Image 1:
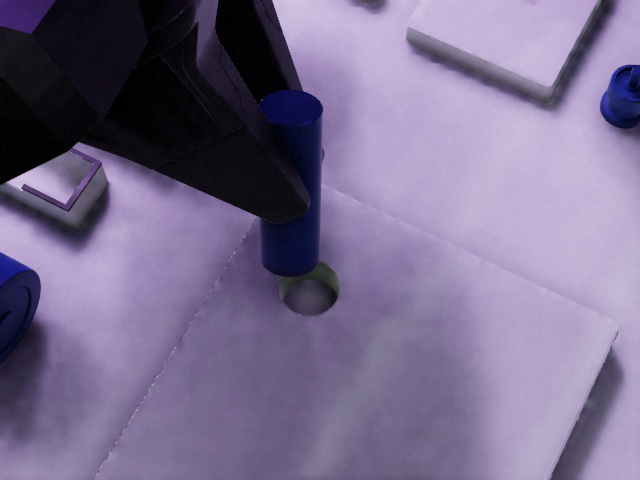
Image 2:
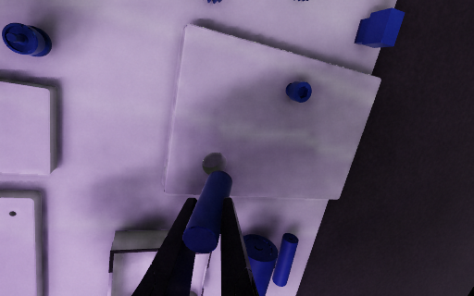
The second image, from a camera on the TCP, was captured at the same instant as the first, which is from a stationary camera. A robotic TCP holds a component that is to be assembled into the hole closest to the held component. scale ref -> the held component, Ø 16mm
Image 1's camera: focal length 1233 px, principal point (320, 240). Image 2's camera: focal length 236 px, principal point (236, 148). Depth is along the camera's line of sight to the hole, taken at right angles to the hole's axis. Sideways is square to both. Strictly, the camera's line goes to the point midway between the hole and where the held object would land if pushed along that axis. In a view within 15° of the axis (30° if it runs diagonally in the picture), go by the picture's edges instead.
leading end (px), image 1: (290, 258)
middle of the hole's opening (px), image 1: (309, 287)
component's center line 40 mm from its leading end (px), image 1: (290, 137)
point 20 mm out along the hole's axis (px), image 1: (307, 258)
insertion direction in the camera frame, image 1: [0.02, 0.43, 0.90]
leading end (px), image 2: (220, 181)
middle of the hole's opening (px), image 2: (214, 164)
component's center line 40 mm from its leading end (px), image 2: (204, 226)
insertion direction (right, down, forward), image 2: [-0.30, -0.32, 0.90]
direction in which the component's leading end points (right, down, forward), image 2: [0.12, -0.41, 0.91]
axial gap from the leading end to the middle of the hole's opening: 16.1 mm
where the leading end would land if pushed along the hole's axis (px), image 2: (214, 171)
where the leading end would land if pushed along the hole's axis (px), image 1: (292, 282)
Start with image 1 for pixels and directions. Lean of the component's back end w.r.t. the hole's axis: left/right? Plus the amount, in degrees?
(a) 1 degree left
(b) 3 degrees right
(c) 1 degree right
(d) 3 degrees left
b
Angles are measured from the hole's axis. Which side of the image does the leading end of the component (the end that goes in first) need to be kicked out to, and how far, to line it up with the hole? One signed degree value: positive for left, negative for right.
-3°
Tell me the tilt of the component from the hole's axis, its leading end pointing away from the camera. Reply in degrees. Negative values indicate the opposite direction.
-24
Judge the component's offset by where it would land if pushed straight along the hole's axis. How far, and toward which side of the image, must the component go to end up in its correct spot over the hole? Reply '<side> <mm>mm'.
right 4.7mm
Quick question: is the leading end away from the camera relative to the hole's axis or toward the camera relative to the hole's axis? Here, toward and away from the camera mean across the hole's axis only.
away
